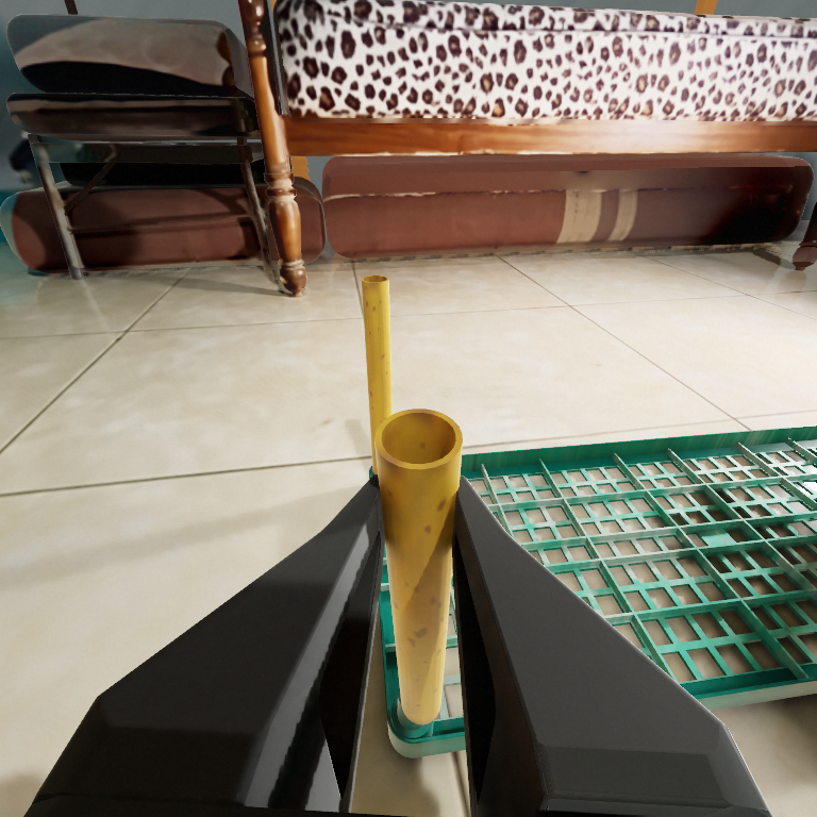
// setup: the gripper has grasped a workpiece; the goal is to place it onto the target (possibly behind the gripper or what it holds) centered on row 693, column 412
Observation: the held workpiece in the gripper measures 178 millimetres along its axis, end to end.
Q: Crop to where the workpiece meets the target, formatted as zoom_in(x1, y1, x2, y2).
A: zoom_in(350, 610, 520, 780)
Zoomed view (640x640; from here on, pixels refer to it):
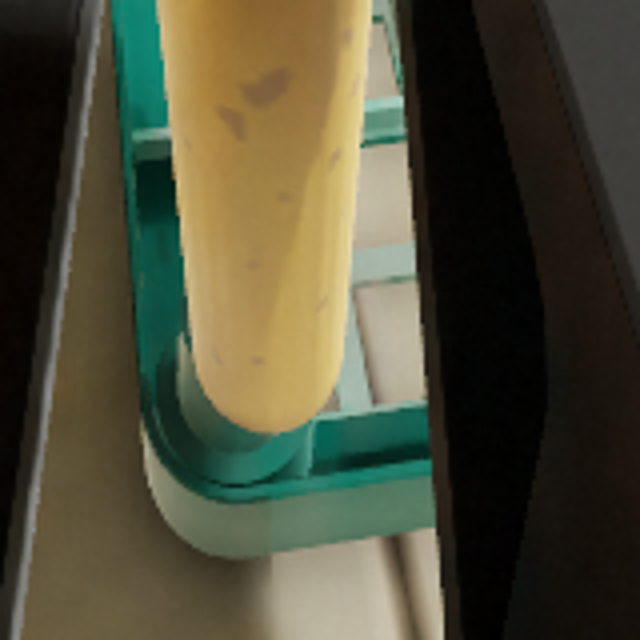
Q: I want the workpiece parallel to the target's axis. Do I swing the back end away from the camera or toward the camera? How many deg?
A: 7° away
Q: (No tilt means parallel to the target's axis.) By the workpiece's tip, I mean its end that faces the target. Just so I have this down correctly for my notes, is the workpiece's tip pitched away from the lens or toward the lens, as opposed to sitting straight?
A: Away
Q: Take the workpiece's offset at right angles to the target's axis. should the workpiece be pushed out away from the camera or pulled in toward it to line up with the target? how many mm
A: pushed out away from the camera, 6 mm
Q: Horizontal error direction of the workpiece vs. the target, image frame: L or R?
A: R
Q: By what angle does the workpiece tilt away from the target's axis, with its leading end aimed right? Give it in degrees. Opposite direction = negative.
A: 1
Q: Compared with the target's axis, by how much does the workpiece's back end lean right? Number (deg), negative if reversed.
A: -1
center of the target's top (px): (235, 313)
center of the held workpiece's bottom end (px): (267, 342)
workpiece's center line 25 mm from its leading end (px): (267, 274)
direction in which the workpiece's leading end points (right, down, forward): [0.02, 0.77, 0.64]
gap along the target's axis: 6 mm
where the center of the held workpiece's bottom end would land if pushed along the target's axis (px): (267, 363)
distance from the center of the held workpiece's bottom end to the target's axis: 7 mm
